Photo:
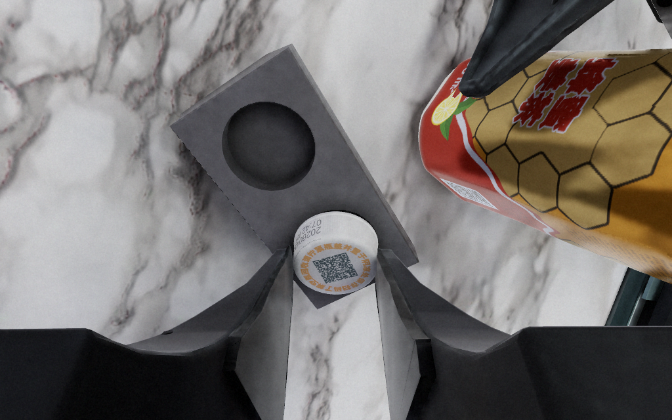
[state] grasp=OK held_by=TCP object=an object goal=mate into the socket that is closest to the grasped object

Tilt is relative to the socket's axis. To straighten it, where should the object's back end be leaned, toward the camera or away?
It should be leaned toward the camera.

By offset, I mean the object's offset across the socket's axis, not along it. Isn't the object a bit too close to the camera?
Yes

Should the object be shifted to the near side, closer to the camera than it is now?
No
